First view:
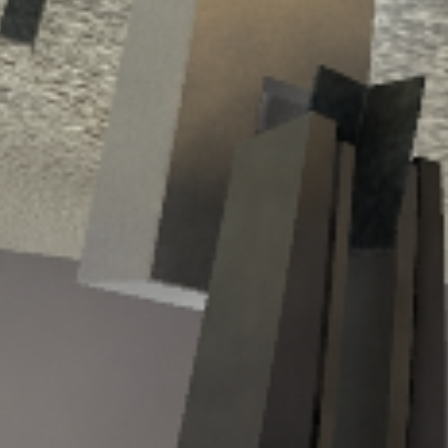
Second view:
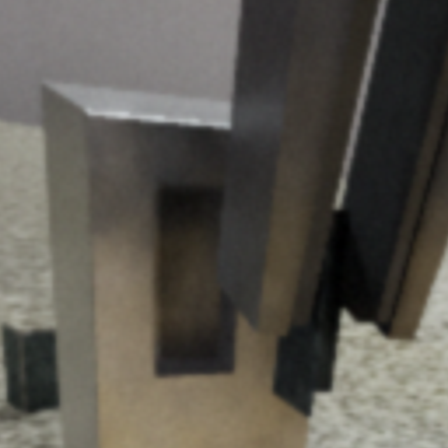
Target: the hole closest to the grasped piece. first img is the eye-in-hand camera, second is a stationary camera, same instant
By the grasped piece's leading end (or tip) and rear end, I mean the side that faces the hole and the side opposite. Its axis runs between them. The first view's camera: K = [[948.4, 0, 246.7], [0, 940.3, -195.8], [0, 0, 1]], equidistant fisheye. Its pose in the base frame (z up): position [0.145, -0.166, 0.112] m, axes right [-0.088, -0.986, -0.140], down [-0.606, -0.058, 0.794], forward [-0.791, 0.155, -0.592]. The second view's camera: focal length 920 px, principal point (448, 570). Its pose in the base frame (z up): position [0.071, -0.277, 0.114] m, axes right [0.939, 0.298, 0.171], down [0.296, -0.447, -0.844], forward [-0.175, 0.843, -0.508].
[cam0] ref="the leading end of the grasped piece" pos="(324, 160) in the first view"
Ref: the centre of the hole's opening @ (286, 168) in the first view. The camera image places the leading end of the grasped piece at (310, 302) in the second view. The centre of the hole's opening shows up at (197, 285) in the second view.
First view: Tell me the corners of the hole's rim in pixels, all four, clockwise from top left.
(264, 75), (327, 96), (308, 261), (240, 246)
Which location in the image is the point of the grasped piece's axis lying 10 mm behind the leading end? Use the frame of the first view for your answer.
(372, 155)
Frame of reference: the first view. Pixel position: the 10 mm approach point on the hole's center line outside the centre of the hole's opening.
(326, 159)
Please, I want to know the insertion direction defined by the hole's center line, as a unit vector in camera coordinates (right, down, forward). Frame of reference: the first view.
[-0.56, 0.43, 0.71]
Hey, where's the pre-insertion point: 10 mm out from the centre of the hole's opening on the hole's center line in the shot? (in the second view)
(222, 306)
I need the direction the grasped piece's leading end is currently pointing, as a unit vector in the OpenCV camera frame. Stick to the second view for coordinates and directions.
[-0.55, -0.44, 0.71]
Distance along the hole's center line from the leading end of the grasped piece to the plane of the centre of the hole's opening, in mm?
20.5 mm
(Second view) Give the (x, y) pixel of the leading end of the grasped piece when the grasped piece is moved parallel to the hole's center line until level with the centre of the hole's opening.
(251, 259)
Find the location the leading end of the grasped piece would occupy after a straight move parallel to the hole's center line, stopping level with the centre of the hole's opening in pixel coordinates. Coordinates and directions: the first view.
(239, 179)
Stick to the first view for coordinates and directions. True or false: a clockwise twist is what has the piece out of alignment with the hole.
True
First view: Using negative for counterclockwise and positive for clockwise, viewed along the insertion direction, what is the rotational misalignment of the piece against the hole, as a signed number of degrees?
+5°
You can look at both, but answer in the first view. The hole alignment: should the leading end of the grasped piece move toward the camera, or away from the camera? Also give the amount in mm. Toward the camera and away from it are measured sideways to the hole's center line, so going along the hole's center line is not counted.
away, 9.1 mm
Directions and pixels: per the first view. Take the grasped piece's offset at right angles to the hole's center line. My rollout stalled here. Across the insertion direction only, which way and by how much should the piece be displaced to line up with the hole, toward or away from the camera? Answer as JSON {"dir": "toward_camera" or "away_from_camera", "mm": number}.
{"dir": "away_from_camera", "mm": 9.1}
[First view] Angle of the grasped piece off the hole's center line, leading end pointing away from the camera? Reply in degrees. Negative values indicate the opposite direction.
2
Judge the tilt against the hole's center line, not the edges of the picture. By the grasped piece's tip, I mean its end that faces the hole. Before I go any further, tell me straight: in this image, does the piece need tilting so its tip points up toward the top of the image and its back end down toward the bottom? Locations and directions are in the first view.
No
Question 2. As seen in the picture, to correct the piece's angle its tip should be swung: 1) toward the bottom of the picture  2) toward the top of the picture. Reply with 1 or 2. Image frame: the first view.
1
